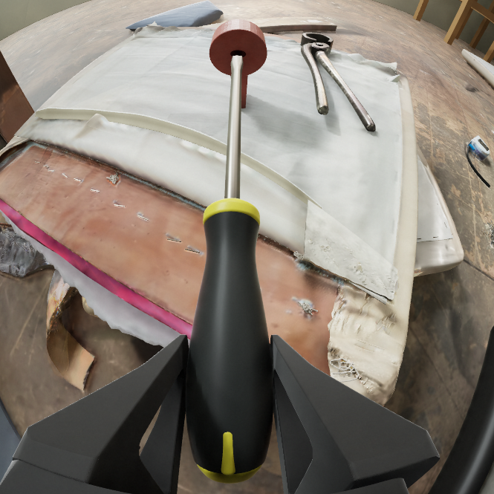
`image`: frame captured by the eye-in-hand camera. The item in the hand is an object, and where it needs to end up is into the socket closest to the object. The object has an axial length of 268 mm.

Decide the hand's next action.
Tilt the object's rear end 2° to the near side, pivoting on its leading end. Move the object 5.7 mm to the far side. Then guide it straight in.
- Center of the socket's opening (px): [238, 54]
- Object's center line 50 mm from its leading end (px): [236, 86]
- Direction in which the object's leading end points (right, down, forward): [0.00, -0.96, 0.28]
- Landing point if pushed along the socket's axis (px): [237, 48]
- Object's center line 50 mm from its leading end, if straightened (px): [236, 84]
